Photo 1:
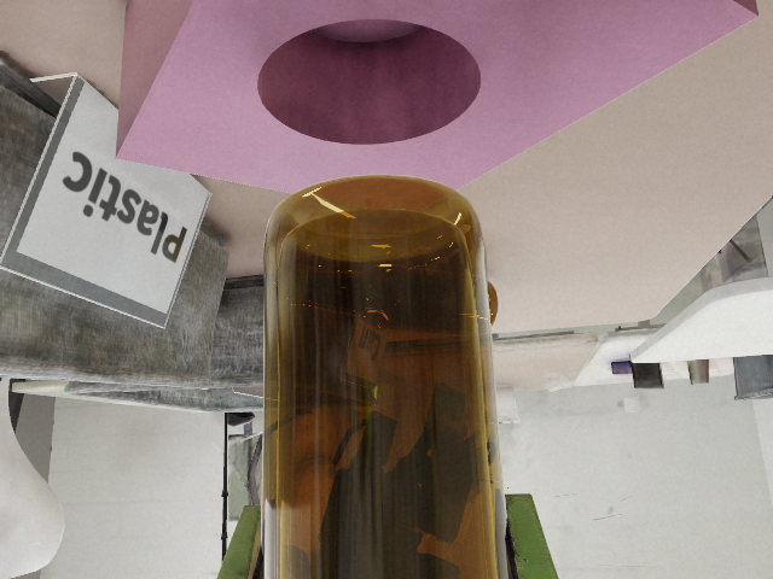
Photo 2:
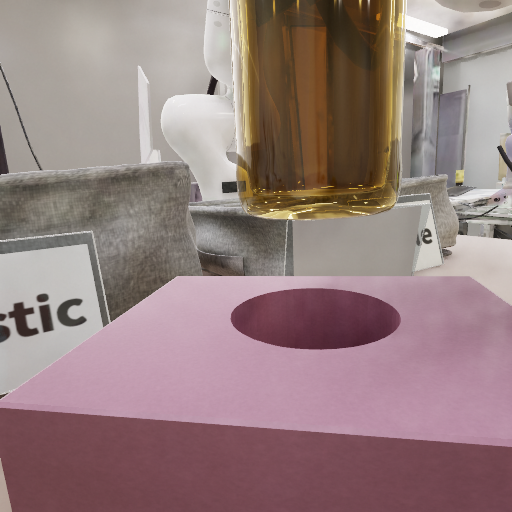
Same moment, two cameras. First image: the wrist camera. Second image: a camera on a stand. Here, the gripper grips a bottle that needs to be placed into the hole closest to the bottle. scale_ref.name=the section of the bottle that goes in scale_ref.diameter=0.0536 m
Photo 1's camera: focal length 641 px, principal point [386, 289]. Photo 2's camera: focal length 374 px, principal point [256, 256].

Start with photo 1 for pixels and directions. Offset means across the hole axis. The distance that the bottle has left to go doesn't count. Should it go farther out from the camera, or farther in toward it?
Farther out from the camera, 2.5 mm.
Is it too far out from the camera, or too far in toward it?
Too far in toward the camera, 2.5 mm.
